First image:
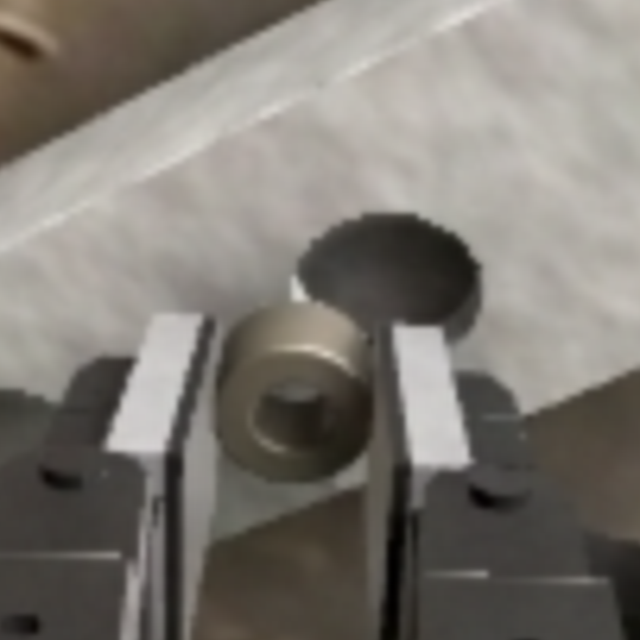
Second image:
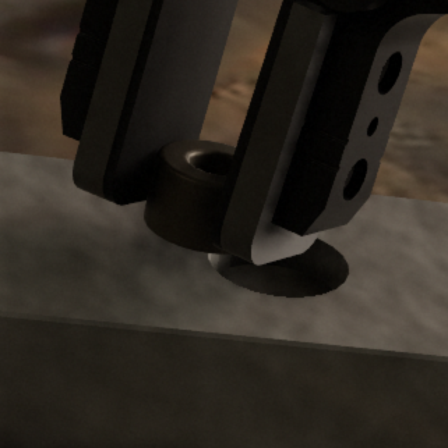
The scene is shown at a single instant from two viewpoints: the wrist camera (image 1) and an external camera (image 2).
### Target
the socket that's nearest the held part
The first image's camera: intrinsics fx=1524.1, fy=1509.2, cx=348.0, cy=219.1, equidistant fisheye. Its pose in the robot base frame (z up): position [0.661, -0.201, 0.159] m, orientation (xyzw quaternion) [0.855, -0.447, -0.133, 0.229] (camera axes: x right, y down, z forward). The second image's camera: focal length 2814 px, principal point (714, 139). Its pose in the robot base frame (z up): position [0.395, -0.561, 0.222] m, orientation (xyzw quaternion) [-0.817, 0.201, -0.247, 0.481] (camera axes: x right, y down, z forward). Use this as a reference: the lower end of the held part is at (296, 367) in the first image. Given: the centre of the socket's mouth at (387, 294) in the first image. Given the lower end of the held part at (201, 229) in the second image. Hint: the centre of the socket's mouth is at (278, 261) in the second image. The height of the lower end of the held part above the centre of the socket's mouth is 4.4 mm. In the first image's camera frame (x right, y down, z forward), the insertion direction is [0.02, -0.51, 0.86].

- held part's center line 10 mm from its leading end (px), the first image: (293, 415)
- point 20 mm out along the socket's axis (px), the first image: (387, 407)
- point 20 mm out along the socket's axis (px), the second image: (299, 140)
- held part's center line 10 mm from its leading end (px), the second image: (216, 166)
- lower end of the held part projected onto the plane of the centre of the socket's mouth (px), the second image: (197, 256)
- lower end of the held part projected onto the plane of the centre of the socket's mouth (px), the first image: (298, 343)
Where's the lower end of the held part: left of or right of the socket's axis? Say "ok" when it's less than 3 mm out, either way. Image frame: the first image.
left
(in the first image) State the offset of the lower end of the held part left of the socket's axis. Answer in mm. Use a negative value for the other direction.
+9.4
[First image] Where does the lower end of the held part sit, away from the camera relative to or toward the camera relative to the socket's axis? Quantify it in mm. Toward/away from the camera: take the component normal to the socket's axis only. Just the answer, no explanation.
7.1 mm away
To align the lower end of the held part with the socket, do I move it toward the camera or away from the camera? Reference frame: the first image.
toward
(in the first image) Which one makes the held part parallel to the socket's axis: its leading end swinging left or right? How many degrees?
1° right
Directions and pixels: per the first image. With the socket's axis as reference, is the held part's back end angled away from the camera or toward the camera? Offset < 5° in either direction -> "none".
toward
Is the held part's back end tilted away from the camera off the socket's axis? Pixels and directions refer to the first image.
no
